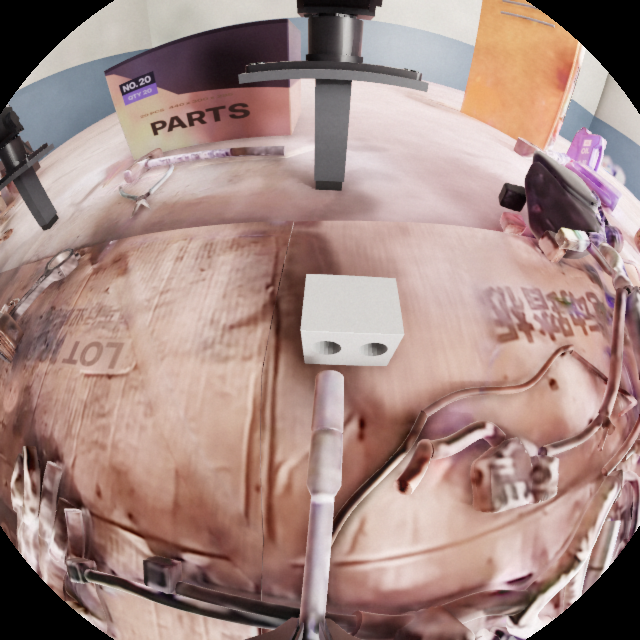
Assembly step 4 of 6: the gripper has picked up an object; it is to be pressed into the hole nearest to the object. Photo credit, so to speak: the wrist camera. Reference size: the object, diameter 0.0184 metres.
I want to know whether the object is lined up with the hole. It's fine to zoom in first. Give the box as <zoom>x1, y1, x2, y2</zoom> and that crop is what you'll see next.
<zoom>230, 290, 430, 490</zoom>
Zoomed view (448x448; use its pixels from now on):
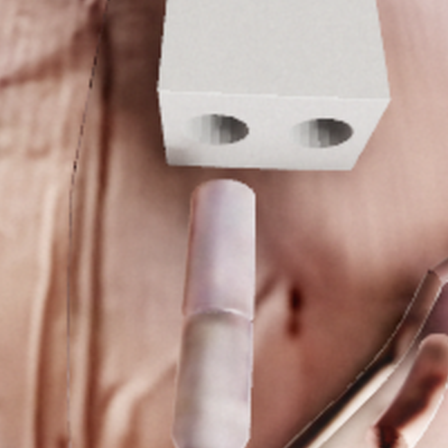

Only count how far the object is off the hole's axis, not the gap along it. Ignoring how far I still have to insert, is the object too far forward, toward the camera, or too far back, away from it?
It's too far back.

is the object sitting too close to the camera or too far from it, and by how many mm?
too far from the camera, 10.1 mm

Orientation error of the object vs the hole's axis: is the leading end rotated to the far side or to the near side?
Far side

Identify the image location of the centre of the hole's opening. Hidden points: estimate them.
(215, 130)

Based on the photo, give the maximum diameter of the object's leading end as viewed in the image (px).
63

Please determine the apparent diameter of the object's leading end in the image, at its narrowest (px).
33

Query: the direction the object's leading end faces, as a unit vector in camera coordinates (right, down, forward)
[0.06, -0.71, 0.70]

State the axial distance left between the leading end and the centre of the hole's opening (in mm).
16.0

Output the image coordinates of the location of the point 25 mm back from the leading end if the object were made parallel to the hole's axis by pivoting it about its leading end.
(220, 279)

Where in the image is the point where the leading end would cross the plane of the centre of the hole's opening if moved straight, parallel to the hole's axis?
(225, 145)

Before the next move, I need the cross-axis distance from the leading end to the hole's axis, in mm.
10.6
